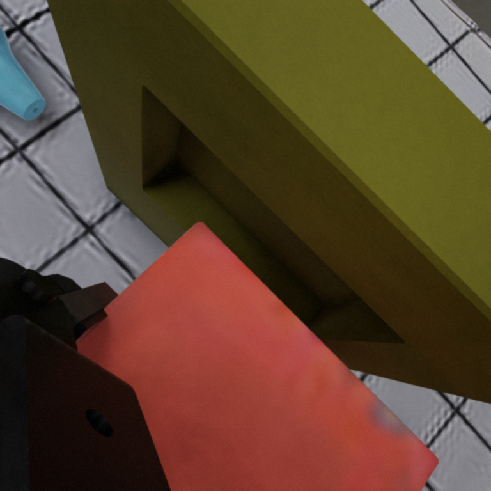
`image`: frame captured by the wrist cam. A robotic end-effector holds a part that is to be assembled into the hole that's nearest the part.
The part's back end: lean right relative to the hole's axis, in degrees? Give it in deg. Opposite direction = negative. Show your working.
Leading end at (274, 338)
30 mm back along its center line: (196, 425)
If it were straight, that would be at (198, 426)
The difference has a component of 1.9 px left
At about 4.0 px/mm, that's 1.9 / 4.0 = 0.5 mm
Its back end leans asin(0.5 / 30) = 1° that way, so its leading end points right
Answer: -1
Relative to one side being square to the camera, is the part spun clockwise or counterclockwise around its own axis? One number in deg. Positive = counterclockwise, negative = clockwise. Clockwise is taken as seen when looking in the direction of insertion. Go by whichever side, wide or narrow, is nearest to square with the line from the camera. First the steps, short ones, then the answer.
Across its leading end, its midline runs from (181, 244) to (364, 429)
Square to the camera, that would run from (181, 252) to (378, 434)
So it's rolled about 14° clockwise
Answer: -14
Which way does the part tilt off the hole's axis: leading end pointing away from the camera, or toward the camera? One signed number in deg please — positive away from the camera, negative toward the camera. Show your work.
If it were straight, the part would be seen about 81° from end-on
It's seen about 79° from end-on
Its back end leans 81 - 79 = 2° toward the camera, so its leading end points away from the camera
Answer: 2
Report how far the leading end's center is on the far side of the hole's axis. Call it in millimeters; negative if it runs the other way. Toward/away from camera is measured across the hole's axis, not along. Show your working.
Leading end at (274, 338), hole at (240, 247)
Gap along the axis ≈ 10.5 mm
Pushed straight in, it lands at (298, 309)
Its miss has a component of 6.9 px away from the camera
Scale that way ≈ 0.91 px/mm
Offset = 6.9 / 0.91 = 7.6 mm
Answer: 7.6
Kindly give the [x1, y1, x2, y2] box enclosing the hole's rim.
[137, 78, 415, 351]
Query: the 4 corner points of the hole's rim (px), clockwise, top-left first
(137, 78), (415, 351), (295, 337), (142, 189)
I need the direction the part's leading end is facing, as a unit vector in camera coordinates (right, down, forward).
[0.67, -0.68, 0.29]
